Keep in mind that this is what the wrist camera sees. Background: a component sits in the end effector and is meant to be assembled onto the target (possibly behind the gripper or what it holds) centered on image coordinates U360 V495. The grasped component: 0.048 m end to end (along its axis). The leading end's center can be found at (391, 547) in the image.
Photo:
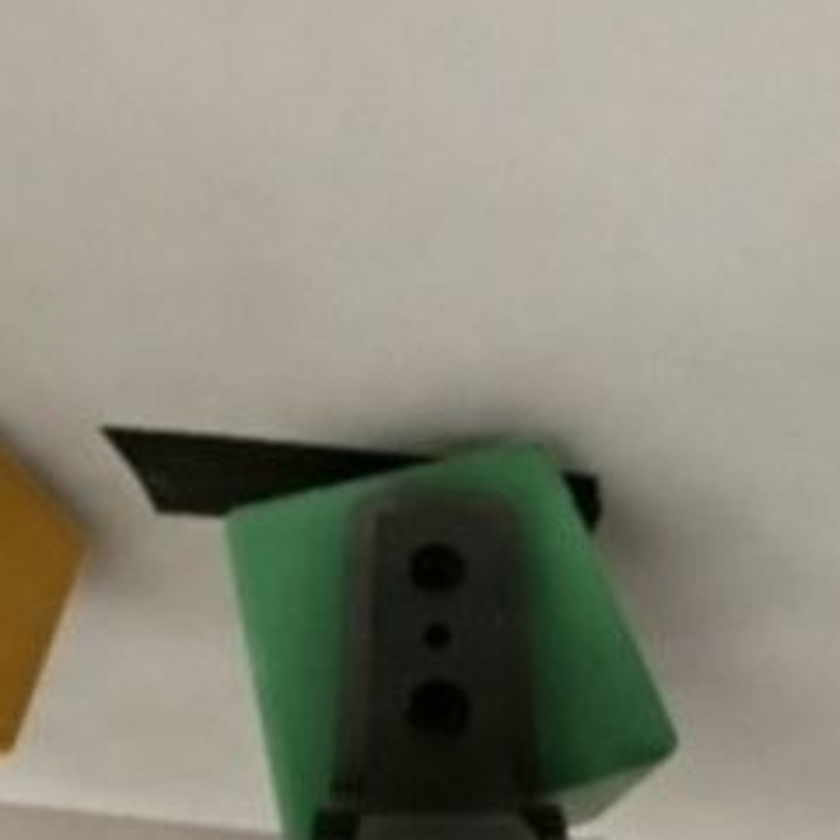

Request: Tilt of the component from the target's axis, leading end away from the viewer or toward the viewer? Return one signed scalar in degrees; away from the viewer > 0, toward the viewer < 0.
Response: 4
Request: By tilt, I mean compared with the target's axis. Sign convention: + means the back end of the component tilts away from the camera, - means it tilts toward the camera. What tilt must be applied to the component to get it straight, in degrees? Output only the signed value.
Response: +4
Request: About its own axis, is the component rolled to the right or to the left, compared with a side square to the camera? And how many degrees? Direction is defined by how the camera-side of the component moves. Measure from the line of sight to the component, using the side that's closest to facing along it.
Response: 7 degrees right
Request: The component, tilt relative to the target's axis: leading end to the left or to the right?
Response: Left
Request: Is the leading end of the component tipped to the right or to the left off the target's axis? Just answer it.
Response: Left
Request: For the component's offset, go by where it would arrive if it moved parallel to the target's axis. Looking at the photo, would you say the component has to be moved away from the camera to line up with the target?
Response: Yes
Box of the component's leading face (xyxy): [219, 431, 544, 637]
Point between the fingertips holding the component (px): (428, 617)
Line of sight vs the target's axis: 60 degrees
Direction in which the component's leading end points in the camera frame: [-0.29, -0.83, 0.47]
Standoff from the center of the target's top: 12.6 mm
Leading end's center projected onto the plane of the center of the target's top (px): (401, 482)
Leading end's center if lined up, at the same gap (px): (348, 557)
